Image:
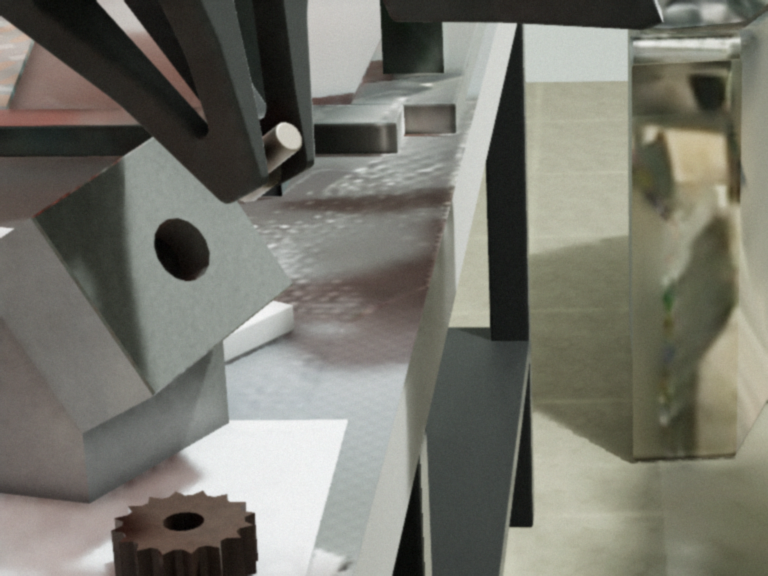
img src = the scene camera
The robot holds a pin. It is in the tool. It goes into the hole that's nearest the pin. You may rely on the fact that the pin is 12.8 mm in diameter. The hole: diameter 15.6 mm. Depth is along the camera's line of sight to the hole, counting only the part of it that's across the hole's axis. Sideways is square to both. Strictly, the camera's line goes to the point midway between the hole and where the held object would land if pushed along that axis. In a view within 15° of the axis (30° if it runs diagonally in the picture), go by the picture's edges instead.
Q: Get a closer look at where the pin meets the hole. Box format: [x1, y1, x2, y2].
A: [20, 40, 340, 360]
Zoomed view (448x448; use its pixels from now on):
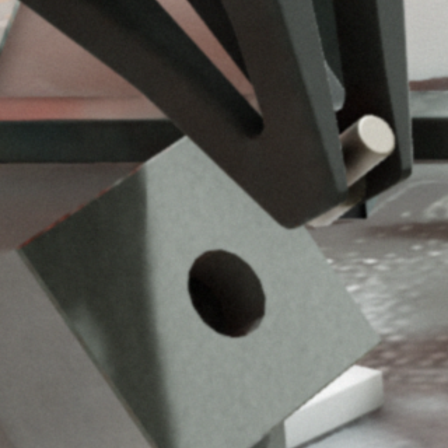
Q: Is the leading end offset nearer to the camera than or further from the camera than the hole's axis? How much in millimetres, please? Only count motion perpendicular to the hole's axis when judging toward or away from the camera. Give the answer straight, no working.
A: 4.8 mm nearer
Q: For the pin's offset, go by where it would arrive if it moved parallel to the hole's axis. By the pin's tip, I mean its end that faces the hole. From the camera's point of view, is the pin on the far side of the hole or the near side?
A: The near side
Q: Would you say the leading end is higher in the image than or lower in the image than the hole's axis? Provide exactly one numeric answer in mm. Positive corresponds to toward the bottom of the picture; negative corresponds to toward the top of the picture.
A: -7.5
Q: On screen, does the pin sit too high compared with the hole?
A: Yes
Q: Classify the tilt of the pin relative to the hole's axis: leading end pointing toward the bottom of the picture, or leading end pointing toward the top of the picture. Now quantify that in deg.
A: 5° down
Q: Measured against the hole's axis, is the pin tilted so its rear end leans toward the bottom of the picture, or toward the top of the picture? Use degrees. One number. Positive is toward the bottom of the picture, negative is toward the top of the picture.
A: -5
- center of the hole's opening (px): (227, 293)
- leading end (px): (307, 190)
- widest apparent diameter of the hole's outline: 93 px
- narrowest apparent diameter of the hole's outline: 70 px
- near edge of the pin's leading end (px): (281, 205)
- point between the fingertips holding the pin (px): (350, 203)
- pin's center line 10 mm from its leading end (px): (342, 162)
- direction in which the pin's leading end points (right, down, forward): [-0.59, 0.40, 0.70]
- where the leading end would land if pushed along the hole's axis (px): (184, 266)
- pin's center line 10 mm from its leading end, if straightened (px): (344, 167)
